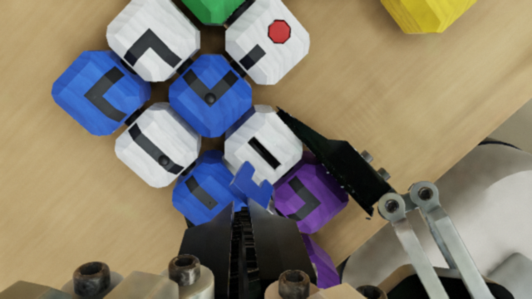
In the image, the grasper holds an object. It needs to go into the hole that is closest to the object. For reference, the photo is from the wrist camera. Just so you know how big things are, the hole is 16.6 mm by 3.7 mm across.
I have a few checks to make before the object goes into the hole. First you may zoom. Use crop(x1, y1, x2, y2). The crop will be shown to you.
crop(200, 110, 310, 220)
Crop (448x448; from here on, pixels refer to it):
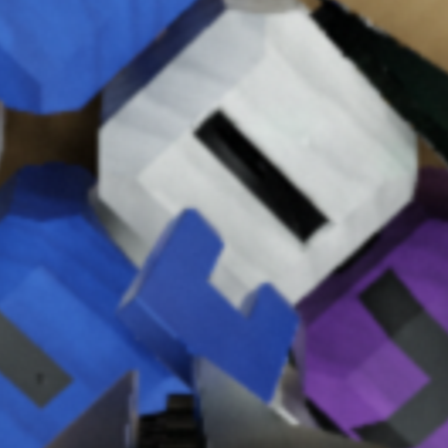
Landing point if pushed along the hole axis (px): (235, 233)
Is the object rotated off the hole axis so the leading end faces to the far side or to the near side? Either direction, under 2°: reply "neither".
Near side
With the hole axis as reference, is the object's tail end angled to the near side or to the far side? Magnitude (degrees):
Far side, 3°
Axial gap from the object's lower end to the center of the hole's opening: 8 mm
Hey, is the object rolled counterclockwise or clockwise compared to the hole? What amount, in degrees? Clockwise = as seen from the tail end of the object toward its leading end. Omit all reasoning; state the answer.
Counterclockwise, 1°
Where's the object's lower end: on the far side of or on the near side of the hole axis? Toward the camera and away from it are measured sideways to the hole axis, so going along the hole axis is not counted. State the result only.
Far side
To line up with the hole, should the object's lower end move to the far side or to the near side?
Near side
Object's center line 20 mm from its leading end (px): (195, 356)
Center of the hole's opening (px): (262, 179)
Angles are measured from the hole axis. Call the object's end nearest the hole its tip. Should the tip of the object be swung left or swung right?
It should be swung left.
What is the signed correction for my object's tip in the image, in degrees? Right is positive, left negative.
-16°
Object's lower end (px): (240, 259)
